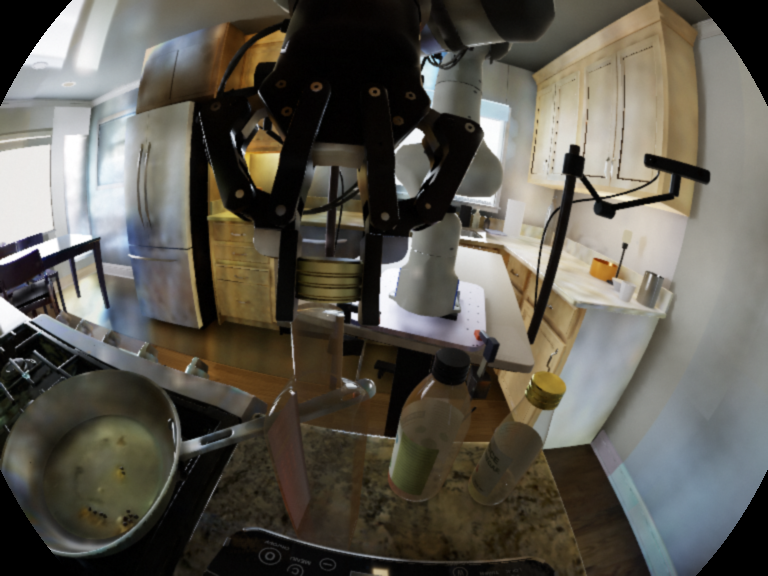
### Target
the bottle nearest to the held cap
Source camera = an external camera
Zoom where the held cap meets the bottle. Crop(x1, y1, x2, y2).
crop(270, 230, 410, 370)
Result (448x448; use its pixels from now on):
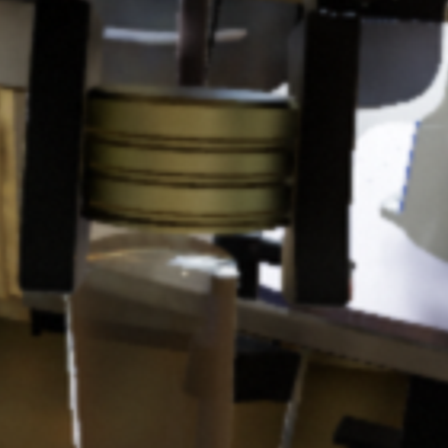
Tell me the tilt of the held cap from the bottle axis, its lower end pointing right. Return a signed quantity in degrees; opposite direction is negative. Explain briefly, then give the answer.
Lower end at [185, 213]
10 mm back along its center line: [188, 140]
If it were straight, that would be at [187, 144]
The difference has a component of 1.3 px right
At about 7.41 px/mm, that's 1.3 / 7.41 = 0.2 mm
Its tail end leans asin(0.2 / 10) = 1° that way, so its lower end points left
So: -1
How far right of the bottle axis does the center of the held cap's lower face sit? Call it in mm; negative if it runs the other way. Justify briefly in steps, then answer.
Lower end at [185, 213], bottle at [150, 268]
Gap along the axis ≈ 9.1 mm
Pushed straight on, it lands at [183, 272]
Its miss has a component of 32.9 px right
Scale that way ≈ 7.04 px/mm
Offset = 32.9 / 7.04 = 4.7 mm
So: 4.7
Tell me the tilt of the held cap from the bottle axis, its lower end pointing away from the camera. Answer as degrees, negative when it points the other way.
-14
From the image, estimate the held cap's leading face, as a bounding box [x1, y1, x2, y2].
[72, 194, 297, 236]
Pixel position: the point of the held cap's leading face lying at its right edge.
[296, 217]
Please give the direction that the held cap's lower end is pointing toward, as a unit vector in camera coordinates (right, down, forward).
[-0.07, 0.99, 0.14]
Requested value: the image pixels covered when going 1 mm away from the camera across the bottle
3.3
